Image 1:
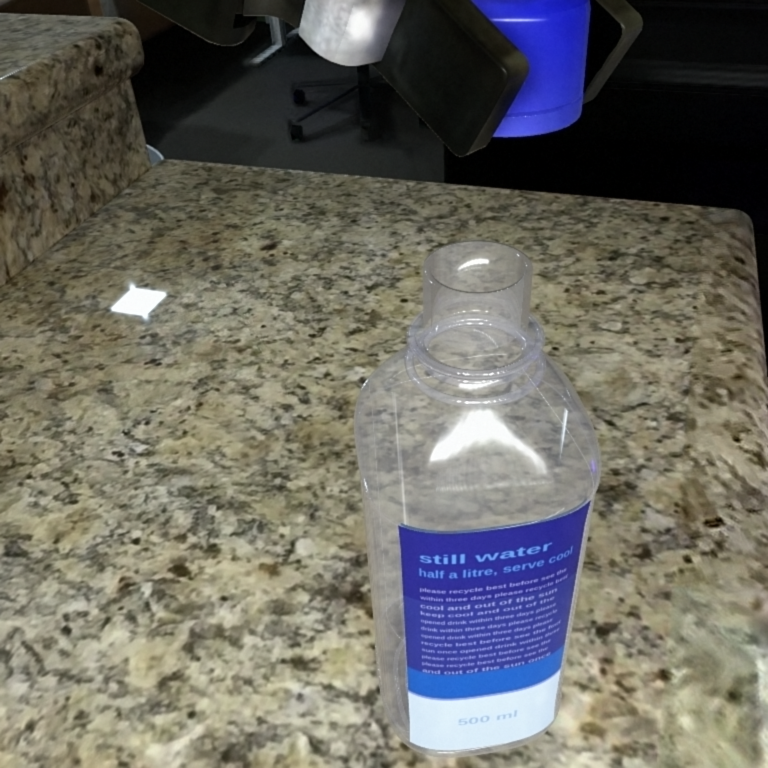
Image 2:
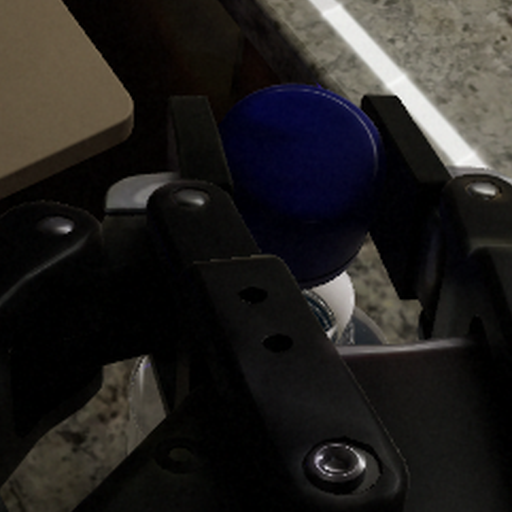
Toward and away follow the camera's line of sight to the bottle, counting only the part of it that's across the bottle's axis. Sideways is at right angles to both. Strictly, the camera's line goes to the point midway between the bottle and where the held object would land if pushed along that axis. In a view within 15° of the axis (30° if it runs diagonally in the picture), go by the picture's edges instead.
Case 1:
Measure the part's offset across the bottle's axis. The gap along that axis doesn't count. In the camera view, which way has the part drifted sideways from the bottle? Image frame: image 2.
To the left
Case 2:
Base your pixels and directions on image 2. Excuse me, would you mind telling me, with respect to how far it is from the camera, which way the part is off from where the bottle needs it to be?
Too near the camera
